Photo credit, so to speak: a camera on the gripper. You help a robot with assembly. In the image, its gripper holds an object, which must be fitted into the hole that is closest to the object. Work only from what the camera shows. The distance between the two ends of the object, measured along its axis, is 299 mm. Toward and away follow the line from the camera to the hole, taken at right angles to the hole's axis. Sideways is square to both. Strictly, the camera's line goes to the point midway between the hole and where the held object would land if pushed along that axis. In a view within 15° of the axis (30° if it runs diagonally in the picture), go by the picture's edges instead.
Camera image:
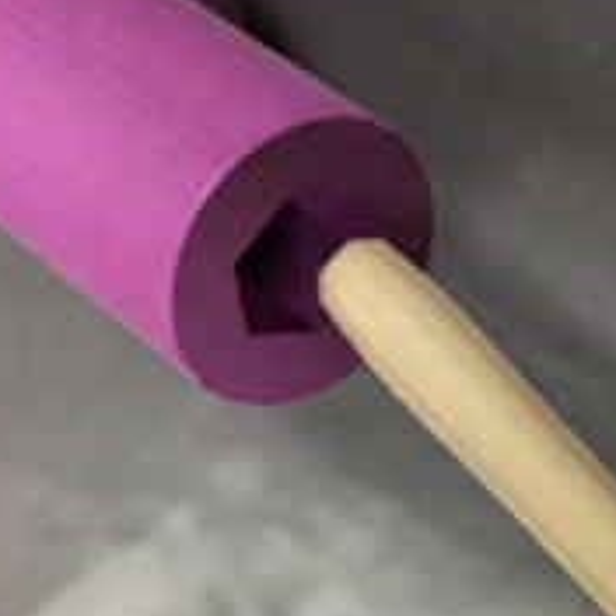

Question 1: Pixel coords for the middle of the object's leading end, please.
(341, 259)
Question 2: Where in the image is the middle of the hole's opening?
(306, 263)
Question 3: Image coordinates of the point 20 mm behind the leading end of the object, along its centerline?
(513, 441)
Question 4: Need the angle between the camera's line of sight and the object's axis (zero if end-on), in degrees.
55 degrees
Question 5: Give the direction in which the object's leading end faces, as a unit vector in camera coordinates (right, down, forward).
[-0.62, -0.61, 0.50]
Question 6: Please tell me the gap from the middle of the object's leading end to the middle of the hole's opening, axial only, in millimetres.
1.5 mm
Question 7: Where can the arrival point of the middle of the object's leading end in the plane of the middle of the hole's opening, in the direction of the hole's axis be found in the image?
(328, 250)
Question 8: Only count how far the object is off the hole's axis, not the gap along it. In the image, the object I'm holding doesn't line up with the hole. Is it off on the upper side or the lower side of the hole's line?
upper
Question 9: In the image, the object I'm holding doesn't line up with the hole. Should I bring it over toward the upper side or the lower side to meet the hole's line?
lower
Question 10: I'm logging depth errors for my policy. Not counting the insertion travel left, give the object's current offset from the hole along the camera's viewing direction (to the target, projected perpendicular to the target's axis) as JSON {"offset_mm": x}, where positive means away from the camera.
{"offset_mm": 1.0}
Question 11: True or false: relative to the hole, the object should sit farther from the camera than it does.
False
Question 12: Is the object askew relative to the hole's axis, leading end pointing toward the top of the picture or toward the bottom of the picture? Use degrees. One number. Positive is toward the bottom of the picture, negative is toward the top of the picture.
-9
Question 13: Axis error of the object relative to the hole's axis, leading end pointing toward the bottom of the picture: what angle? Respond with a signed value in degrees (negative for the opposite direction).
-9
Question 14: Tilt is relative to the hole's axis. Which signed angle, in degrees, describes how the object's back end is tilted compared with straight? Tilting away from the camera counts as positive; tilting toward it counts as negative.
+10°
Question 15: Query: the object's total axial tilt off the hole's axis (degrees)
14 degrees
